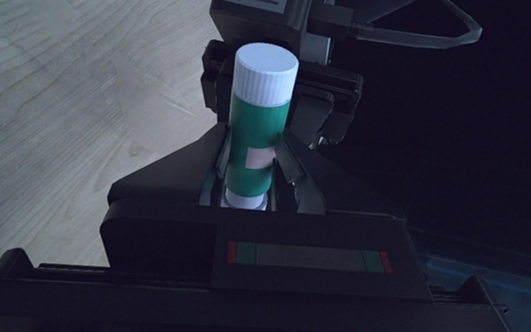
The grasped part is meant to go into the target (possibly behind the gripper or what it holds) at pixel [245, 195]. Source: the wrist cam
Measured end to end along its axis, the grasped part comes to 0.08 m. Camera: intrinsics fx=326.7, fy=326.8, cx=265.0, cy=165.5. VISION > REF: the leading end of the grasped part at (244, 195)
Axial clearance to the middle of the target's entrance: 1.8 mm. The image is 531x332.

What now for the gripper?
Shift the grasped part 1.8 mm away from the viewer. Then guide it straight in.
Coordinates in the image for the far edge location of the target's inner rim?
(247, 180)
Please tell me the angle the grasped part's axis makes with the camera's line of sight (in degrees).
40
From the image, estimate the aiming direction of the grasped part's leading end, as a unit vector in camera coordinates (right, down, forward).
[-0.15, 0.71, 0.69]
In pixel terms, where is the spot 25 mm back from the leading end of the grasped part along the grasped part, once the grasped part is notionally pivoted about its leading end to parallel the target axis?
(250, 162)
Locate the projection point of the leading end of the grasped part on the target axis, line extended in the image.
(245, 192)
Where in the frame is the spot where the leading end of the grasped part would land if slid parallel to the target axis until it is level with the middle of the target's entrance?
(244, 197)
